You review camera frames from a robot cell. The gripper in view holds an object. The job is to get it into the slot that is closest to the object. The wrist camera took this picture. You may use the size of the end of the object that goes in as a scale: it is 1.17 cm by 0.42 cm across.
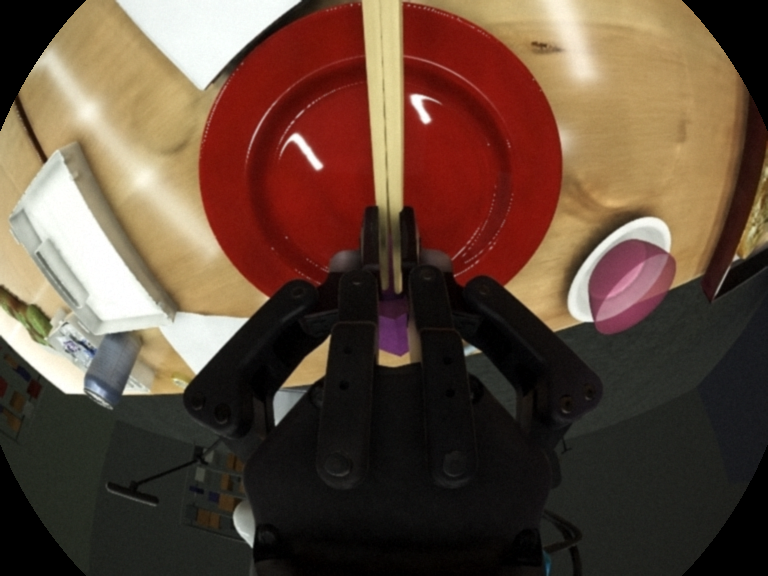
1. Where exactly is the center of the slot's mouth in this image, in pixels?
[392, 296]

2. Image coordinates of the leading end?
[391, 289]

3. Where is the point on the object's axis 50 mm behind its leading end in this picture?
[389, 210]

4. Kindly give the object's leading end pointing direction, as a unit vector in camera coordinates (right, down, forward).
[0.04, 0.70, 0.72]

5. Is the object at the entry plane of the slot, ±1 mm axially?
No

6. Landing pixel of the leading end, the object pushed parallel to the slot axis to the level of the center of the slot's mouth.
[392, 293]

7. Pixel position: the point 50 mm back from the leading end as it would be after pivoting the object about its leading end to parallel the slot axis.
[378, 209]

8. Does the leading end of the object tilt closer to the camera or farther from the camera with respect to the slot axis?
Farther

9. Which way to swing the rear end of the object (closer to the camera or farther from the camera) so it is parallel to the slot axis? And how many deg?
Farther, 2°

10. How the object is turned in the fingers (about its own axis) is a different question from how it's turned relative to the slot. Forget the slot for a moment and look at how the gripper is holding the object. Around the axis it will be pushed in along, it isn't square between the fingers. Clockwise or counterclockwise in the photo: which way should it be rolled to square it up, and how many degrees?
counterclockwise, 23 degrees

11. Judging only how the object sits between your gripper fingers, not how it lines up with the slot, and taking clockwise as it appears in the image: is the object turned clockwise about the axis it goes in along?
Yes

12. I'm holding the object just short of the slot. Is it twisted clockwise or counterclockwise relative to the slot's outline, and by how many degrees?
Clockwise, 26 degrees.

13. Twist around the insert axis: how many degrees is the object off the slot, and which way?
26°, clockwise

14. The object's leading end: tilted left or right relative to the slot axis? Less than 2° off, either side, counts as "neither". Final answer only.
Left

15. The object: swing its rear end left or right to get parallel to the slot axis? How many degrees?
Left, 6°

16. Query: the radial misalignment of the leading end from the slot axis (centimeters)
0.2 cm
